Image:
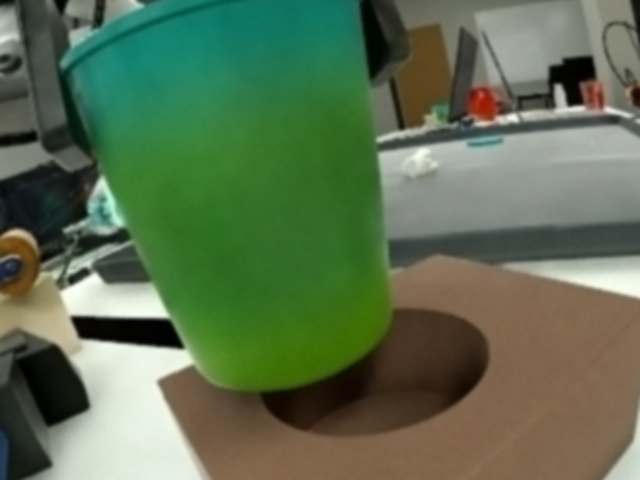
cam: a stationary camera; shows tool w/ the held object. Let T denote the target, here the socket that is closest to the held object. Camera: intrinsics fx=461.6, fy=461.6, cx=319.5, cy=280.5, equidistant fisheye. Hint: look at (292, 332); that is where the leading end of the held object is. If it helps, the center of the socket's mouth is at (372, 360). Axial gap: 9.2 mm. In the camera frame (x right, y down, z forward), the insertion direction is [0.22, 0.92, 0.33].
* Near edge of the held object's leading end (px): (298, 391)
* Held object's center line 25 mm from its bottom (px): (266, 241)
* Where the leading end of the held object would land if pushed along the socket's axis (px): (301, 363)
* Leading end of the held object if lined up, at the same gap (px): (365, 327)
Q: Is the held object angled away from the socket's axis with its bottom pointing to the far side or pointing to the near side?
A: Far side
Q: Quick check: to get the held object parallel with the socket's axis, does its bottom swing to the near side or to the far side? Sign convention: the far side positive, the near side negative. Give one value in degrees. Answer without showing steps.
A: -4
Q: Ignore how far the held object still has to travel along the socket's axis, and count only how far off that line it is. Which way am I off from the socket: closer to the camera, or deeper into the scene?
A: Deeper into the scene.
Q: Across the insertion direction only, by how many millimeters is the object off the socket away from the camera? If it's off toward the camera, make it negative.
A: +7.5 mm
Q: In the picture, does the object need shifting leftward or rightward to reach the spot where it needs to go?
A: It needs shifting rightward.
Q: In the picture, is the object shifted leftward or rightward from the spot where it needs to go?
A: It's shifted leftward.
